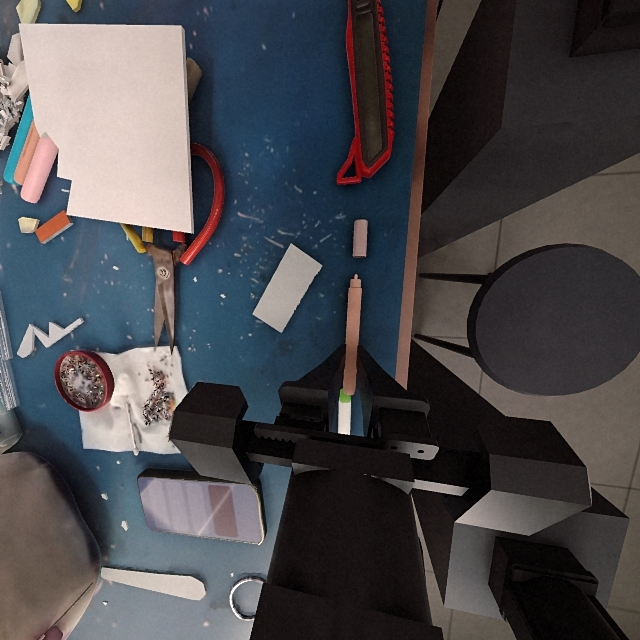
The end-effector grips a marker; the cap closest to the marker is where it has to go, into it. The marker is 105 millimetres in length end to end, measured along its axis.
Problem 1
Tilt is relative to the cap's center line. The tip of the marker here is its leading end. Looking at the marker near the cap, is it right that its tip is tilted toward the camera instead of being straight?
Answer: No
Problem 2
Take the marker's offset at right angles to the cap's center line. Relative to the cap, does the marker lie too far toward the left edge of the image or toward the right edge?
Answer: It lies too far toward the left edge.
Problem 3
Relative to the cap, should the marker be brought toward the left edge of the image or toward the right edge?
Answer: It should be brought toward the right edge.
